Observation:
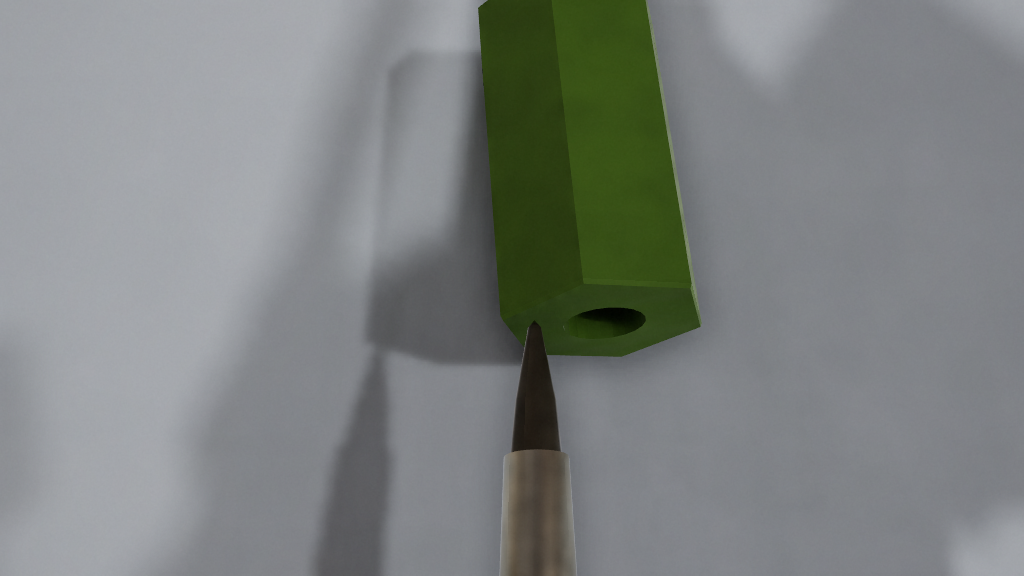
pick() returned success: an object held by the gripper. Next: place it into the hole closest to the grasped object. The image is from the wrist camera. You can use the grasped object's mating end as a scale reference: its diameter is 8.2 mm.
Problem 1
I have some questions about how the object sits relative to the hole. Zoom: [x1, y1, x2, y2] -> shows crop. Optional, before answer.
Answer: [300, 196, 680, 576]
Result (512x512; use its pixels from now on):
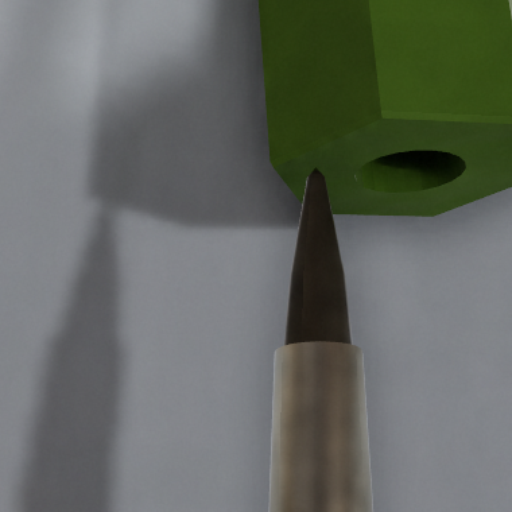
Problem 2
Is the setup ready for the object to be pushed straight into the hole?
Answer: Not yet. Swing the object's back end 4° to the right, pivoting on its leading end. Move the object 8.6 mm to the right and 6.6 mm away from the viewer. Then guide it straight in.
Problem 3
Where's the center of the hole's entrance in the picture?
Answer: (410, 172)
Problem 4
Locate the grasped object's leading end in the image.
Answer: (315, 167)
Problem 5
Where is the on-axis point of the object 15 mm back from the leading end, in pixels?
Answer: (318, 331)
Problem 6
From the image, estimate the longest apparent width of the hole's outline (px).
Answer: 111 px
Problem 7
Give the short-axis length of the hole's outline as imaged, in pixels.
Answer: 41 px
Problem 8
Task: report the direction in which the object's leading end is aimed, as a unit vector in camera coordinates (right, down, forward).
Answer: [0.00, -0.92, 0.39]
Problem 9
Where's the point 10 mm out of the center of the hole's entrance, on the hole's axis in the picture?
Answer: (422, 273)
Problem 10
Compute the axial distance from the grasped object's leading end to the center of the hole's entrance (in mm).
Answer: 1.2 mm
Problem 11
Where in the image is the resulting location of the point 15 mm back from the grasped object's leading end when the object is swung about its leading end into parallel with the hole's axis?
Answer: (330, 329)
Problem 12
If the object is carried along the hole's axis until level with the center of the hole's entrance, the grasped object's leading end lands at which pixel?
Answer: (314, 155)
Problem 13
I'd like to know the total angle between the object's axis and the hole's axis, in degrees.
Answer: 4°
